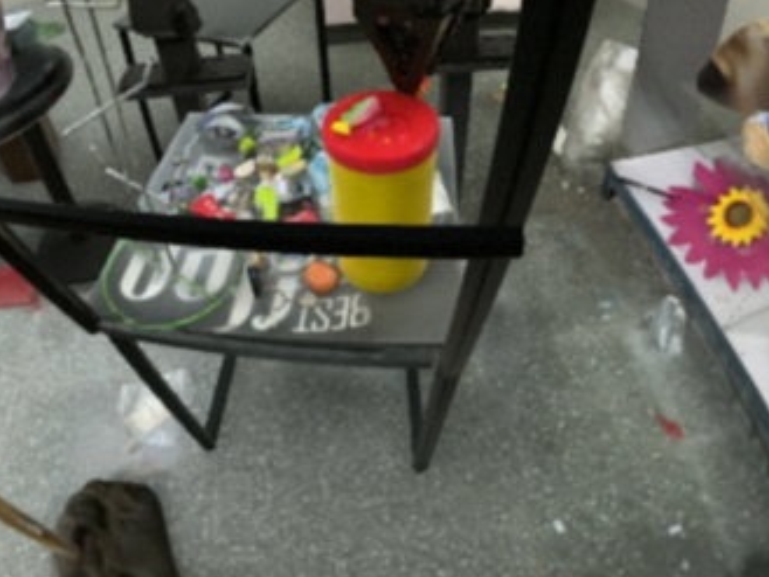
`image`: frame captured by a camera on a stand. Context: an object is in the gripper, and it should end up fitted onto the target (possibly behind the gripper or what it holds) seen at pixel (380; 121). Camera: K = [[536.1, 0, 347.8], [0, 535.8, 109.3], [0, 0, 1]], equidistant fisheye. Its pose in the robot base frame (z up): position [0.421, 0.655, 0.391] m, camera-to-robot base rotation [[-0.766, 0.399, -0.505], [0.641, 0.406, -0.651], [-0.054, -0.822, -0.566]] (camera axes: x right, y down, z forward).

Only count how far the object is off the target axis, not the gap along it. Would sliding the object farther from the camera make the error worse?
Yes

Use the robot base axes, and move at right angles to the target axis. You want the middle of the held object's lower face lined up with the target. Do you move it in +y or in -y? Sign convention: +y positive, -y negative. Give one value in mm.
+13.1
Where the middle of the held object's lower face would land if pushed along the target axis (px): (412, 90)
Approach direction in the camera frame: [0.05, 0.82, 0.57]

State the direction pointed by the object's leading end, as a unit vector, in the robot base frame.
[0.00, -0.01, -1.00]

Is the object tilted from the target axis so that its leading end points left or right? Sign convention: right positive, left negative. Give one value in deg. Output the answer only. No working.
0
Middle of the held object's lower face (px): (413, 86)

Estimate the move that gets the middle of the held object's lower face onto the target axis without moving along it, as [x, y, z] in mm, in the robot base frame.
[47.5, 13.1, 0.0]
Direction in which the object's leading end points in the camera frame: [0.05, 0.82, 0.57]
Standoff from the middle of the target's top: 3.8 mm

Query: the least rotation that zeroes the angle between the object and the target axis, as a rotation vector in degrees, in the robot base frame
[0, 0, 0]
